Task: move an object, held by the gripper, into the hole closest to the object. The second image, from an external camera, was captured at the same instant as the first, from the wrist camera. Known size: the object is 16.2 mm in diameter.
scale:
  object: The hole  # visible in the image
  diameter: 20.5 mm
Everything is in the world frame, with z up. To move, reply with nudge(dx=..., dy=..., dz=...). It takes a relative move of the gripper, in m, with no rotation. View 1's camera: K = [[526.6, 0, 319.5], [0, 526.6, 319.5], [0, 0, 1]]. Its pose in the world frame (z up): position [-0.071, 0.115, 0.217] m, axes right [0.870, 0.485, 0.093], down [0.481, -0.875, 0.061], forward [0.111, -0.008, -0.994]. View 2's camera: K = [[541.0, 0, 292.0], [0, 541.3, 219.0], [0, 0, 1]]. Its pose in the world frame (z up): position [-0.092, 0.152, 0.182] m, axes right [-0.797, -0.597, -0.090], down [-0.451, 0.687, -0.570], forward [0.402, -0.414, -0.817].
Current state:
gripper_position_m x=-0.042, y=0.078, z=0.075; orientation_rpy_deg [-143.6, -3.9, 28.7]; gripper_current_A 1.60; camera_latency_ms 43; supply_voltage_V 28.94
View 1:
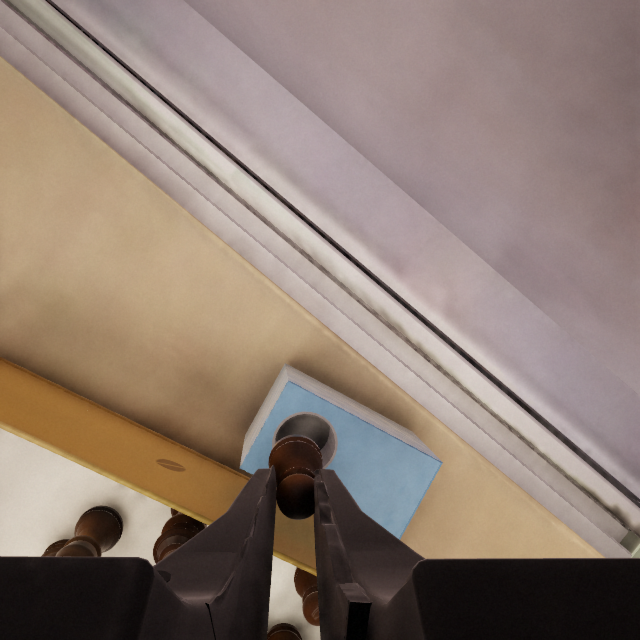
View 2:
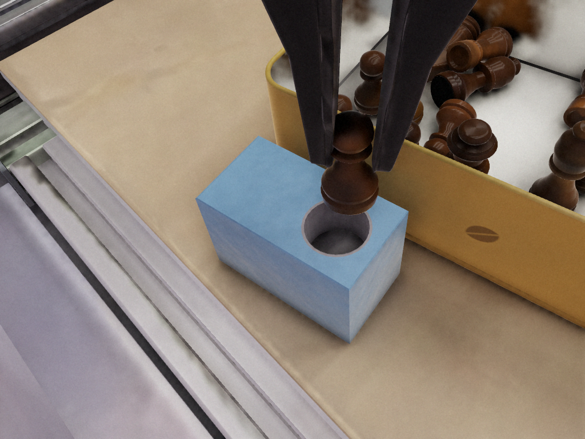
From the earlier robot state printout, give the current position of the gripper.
x=-0.042, y=0.078, z=0.075
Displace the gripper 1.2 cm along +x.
nudge(dx=0.012, dy=0.000, dz=0.000)
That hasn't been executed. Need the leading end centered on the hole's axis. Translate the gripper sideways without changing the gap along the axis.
nudge(dx=0.004, dy=0.001, dz=0.000)
